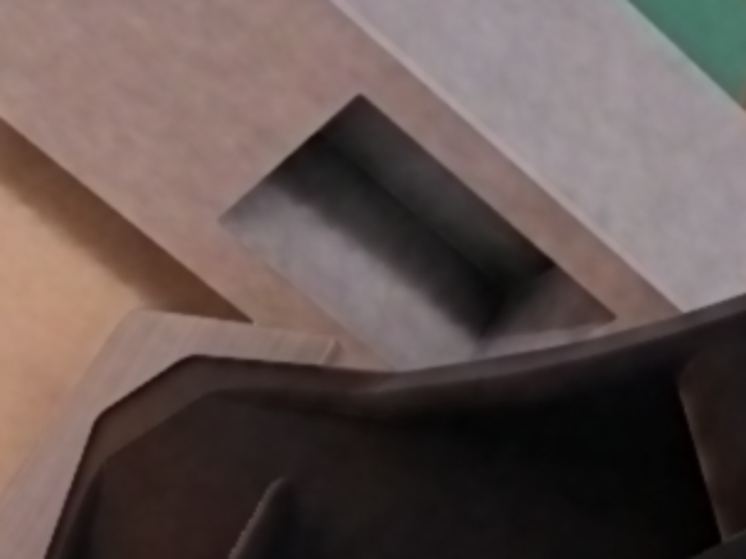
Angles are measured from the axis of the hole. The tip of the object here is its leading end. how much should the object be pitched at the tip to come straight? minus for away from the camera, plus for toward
-9°
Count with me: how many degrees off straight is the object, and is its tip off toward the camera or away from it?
9 degrees, toward the camera.
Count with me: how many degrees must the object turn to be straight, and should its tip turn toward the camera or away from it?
9 degrees, away from the camera.
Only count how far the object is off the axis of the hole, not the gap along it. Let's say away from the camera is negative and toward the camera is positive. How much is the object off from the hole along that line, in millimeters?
+2.0 mm
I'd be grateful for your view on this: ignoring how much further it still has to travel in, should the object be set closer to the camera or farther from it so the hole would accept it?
farther
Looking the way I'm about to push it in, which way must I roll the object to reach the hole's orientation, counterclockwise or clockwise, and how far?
Counterclockwise, 25°.
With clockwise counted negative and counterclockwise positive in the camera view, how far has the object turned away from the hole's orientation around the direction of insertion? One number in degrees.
-25°
